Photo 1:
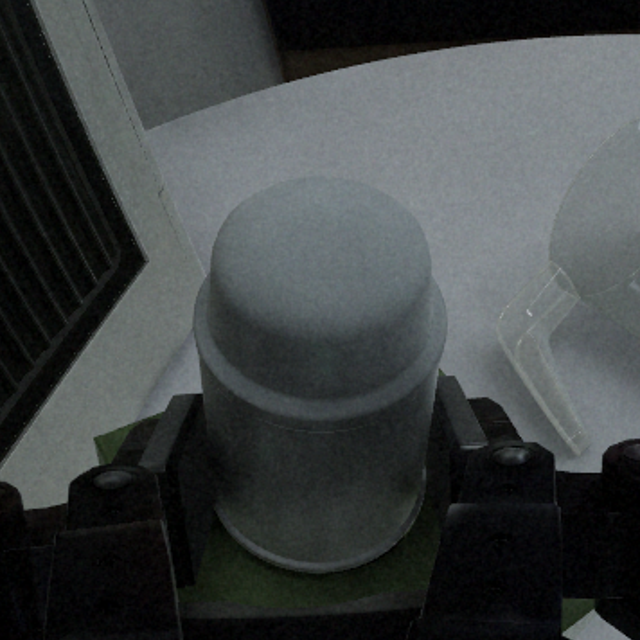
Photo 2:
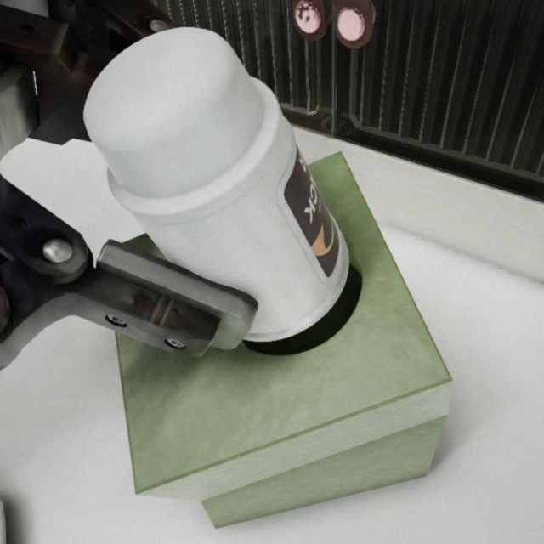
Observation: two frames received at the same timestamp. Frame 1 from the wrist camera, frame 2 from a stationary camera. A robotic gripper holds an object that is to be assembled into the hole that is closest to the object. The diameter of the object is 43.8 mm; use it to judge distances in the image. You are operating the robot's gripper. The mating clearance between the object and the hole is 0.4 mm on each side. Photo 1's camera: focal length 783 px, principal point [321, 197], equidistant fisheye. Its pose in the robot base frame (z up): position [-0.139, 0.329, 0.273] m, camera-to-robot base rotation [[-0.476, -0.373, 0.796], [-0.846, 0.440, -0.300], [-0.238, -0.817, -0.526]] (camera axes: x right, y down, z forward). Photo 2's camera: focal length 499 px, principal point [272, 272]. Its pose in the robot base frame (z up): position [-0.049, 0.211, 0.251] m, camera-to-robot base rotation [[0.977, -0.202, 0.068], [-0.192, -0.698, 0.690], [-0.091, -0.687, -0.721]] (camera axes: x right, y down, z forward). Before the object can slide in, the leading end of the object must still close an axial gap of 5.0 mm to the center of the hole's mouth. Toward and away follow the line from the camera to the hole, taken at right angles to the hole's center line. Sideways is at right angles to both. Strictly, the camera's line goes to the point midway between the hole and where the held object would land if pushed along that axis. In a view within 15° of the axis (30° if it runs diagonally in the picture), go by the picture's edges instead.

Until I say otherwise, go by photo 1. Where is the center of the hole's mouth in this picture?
[316, 478]

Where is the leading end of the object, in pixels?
[316, 475]

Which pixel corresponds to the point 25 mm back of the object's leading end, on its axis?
[319, 413]

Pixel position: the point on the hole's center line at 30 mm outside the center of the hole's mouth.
[330, 392]

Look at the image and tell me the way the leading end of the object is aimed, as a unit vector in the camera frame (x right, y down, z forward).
[-0.03, 0.73, 0.69]

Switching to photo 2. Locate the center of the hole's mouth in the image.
[285, 281]

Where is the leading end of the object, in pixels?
[274, 272]

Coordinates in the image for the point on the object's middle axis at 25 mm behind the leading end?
[240, 221]

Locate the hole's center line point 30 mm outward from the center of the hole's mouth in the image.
[254, 229]

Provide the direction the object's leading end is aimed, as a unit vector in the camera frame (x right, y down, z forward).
[0.34, 0.50, 0.80]

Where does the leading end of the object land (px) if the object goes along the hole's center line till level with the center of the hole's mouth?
[279, 279]

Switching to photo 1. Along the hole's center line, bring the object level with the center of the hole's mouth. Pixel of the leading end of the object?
[314, 487]

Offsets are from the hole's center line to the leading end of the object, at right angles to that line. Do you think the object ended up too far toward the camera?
Yes

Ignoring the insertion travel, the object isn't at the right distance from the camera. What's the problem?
It's too close to the camera.

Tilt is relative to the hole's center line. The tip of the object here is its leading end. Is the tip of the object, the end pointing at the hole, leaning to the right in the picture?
Yes

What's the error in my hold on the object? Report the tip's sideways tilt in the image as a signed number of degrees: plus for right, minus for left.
3°

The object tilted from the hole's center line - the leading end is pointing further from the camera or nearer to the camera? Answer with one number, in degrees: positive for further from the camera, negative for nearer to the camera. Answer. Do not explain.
6

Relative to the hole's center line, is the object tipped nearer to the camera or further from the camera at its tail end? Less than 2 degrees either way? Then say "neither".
nearer
